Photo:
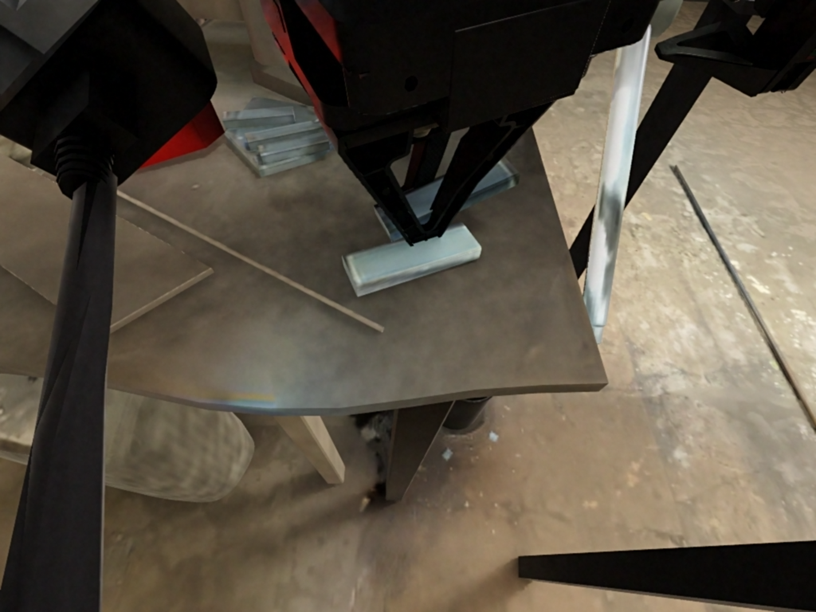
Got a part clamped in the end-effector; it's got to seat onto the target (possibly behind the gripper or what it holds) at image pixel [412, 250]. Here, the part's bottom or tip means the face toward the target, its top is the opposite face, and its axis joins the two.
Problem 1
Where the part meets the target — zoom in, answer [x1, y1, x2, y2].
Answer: [190, 40, 530, 380]
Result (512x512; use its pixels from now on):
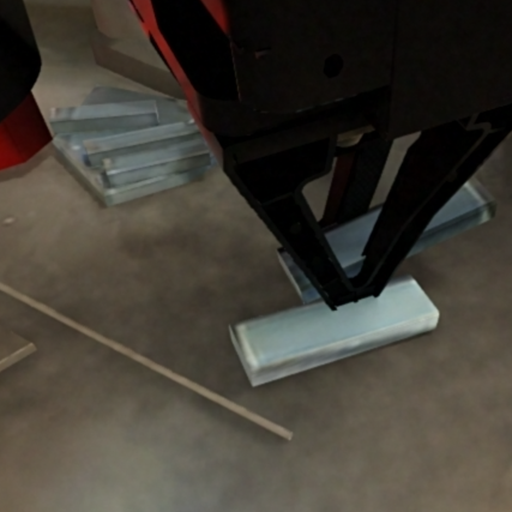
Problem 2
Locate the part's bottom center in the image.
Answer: (386, 240)
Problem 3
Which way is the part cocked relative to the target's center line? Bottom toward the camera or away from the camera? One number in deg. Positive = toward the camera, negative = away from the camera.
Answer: -9
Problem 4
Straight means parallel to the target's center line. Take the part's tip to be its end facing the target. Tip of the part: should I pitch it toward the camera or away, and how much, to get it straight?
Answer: Toward, 9°
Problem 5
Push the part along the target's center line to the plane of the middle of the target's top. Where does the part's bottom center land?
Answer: (382, 266)
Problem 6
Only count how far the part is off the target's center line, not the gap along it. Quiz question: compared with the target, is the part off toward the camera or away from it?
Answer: Away from it
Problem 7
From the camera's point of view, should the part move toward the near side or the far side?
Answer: Toward the near side.
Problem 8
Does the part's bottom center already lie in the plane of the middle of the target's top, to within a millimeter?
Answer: No
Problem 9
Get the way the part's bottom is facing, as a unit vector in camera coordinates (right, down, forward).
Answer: [0.13, 0.47, 0.88]
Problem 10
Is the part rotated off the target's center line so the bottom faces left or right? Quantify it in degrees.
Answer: Right, 9°
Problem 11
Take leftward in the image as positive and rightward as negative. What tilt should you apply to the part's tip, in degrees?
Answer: 9°
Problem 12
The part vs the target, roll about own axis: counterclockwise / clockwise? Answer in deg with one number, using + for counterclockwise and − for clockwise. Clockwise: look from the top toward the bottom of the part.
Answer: 1
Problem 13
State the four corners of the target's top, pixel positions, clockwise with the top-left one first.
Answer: (227, 321), (408, 271), (440, 313), (250, 372)
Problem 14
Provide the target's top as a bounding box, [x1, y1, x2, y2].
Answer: [227, 271, 440, 372]
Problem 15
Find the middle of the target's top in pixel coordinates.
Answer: (335, 317)
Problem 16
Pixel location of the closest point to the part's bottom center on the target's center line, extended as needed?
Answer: (337, 292)
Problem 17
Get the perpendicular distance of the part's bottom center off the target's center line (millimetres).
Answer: 27 mm
